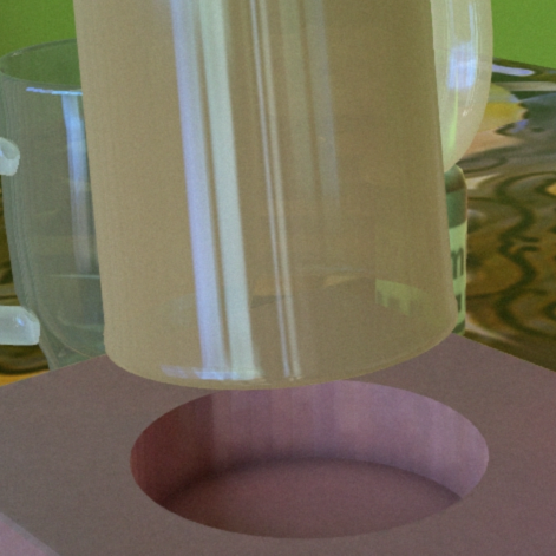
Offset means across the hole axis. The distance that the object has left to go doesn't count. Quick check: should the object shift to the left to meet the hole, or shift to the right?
It should shift to the right.
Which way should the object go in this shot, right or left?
It should go right.
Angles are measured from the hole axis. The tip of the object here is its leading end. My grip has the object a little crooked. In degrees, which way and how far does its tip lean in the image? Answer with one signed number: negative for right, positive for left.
-4°
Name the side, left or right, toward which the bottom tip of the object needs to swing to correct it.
left
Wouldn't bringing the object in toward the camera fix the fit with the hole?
Yes
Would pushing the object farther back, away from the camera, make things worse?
Yes
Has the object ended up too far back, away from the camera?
Yes
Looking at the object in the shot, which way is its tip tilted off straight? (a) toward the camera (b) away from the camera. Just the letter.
a
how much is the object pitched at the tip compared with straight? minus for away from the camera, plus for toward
+3°
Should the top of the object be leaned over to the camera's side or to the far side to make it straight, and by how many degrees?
To the camera's side, 3 degrees.
